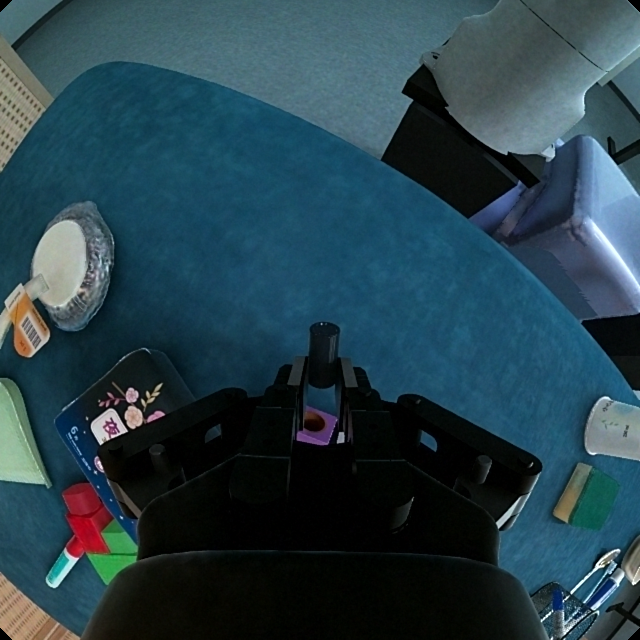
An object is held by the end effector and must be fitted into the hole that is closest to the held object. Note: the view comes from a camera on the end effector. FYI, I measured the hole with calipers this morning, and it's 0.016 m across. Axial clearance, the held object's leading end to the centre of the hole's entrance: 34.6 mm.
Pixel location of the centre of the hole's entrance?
(312, 421)
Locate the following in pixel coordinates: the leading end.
(321, 379)
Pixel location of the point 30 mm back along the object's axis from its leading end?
(324, 331)
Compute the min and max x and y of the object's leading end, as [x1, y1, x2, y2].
[307, 371, 335, 389]
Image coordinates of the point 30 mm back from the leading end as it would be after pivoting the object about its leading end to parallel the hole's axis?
(336, 332)
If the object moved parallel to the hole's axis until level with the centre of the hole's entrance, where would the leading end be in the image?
(307, 423)
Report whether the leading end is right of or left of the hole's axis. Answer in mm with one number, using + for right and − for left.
-3
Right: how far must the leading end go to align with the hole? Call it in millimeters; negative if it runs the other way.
3
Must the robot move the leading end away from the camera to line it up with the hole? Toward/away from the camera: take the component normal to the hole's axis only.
yes
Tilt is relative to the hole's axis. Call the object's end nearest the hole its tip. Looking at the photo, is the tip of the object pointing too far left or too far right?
It's pointing too far right.
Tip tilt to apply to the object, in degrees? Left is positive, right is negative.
+10.8°
